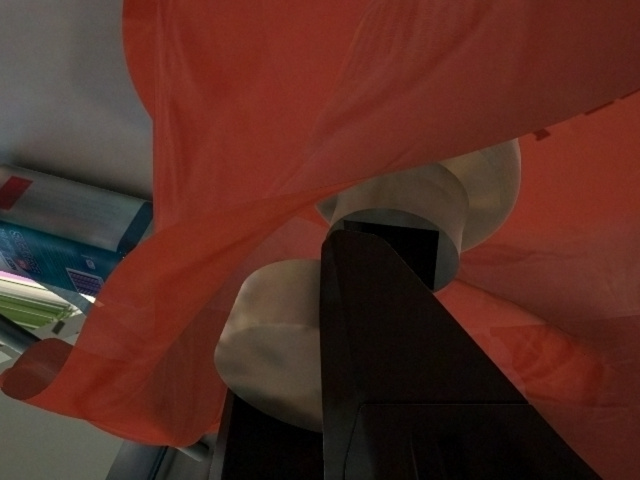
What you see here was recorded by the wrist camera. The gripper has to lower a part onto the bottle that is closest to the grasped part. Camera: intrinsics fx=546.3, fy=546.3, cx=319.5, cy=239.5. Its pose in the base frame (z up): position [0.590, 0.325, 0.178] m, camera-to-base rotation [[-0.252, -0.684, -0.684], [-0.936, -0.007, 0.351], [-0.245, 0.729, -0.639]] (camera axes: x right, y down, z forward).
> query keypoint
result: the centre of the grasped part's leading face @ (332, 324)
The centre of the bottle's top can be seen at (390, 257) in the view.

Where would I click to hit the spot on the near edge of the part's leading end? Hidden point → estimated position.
(343, 263)
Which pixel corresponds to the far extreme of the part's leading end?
(323, 371)
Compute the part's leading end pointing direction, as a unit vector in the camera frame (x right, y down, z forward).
[0.23, -0.72, 0.66]
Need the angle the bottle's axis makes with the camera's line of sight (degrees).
50
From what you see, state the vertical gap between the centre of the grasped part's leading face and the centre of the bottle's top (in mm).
23.4
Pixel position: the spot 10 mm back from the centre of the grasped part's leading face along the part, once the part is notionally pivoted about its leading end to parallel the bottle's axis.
(319, 368)
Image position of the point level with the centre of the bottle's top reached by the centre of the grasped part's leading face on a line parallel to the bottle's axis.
(355, 239)
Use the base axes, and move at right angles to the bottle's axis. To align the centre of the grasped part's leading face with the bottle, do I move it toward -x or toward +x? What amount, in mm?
5.8 mm -x
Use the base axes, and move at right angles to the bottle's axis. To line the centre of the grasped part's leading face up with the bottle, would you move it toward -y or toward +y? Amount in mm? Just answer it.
7.0 mm -y
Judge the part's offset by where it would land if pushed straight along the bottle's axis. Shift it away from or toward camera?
Away
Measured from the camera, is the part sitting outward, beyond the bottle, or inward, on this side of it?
Inward
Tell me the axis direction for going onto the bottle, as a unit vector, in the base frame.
[0.00, 0.00, -1.00]
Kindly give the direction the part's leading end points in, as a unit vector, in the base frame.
[-0.01, 0.02, -1.00]
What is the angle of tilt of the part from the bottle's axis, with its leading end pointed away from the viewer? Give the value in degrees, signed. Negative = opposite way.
1
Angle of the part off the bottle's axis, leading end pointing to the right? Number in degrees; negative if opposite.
-1
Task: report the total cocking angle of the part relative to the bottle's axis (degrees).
1
